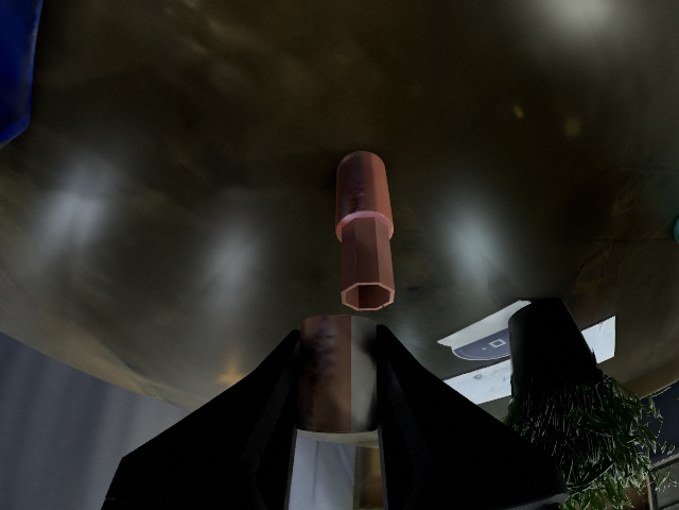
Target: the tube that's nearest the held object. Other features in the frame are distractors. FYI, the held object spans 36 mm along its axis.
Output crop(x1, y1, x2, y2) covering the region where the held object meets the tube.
crop(170, 210, 460, 500)
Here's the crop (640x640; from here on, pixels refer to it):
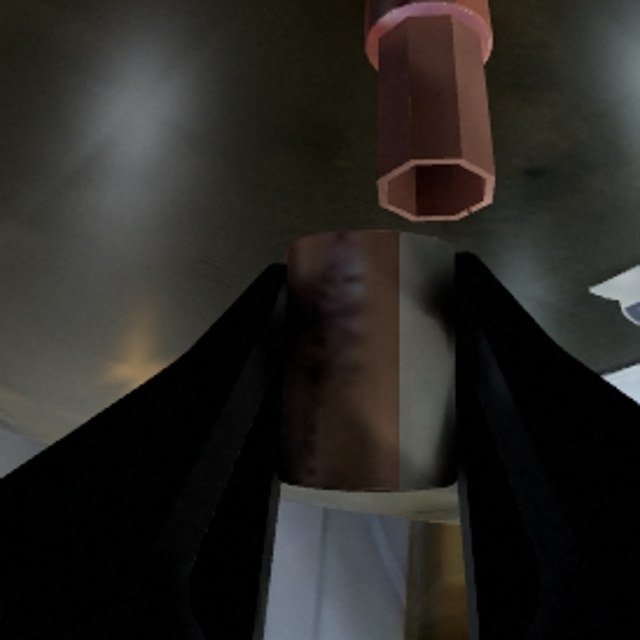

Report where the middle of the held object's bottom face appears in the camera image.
(371, 249)

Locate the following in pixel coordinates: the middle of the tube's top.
(436, 191)

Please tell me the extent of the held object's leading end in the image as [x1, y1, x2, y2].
[287, 228, 455, 266]

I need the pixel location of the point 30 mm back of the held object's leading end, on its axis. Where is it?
(368, 446)

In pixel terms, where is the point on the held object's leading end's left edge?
(287, 248)

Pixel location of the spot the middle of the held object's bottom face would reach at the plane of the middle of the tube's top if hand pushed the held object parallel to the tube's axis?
(372, 179)

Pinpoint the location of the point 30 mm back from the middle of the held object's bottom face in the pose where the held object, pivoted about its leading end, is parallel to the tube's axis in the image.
(368, 441)

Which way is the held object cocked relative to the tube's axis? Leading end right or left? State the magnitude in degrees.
Right, 1°

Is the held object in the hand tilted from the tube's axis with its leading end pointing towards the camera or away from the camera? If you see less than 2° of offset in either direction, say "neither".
Towards

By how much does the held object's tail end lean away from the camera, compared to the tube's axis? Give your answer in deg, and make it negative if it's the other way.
14

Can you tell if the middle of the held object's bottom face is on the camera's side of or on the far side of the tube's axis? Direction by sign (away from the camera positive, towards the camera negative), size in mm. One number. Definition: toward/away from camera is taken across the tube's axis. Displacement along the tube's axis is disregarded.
-4.2

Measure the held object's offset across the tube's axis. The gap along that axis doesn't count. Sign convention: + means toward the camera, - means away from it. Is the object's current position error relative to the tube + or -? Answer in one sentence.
The error is +.
